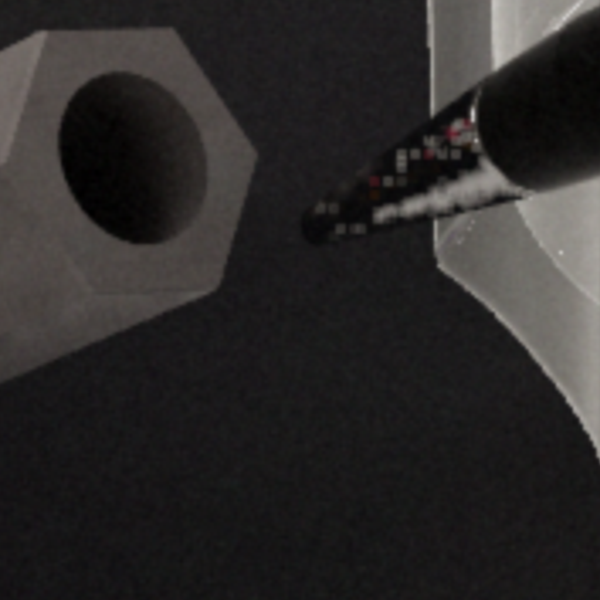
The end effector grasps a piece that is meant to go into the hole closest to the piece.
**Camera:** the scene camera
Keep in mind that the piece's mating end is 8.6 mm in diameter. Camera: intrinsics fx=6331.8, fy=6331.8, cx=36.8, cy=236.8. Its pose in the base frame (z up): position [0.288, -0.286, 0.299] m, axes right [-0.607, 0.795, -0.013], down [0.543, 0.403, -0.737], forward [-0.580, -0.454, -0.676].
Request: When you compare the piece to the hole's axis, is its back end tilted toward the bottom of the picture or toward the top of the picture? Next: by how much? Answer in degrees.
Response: Up, 1°

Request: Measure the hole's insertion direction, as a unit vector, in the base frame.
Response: [0.00, -0.69, -0.72]

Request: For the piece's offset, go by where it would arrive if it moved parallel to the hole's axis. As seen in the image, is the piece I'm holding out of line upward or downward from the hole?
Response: downward

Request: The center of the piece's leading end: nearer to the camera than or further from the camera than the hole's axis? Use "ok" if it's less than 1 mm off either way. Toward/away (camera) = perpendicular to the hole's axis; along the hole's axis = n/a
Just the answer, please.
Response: Nearer

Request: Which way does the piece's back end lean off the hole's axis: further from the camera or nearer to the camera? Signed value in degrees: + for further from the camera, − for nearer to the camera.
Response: 0

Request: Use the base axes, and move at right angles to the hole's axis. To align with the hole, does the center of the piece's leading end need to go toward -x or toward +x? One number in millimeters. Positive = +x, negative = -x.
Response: -5.2

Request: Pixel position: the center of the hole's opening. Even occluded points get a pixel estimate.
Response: (133, 158)

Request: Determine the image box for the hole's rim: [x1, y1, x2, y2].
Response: [58, 72, 207, 244]

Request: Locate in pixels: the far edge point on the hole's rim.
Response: (198, 129)

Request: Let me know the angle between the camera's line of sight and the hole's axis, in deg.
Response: 38°

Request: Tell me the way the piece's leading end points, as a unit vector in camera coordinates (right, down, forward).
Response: [-0.54, 0.26, 0.80]

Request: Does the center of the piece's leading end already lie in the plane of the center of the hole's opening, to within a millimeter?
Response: No

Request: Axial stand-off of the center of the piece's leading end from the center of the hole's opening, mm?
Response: 16.6 mm

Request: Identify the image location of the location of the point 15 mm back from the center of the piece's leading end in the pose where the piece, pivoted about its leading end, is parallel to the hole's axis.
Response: (474, 158)

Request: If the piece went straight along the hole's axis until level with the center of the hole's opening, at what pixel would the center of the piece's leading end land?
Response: (148, 300)

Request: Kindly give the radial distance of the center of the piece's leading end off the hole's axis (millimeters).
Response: 8.6 mm
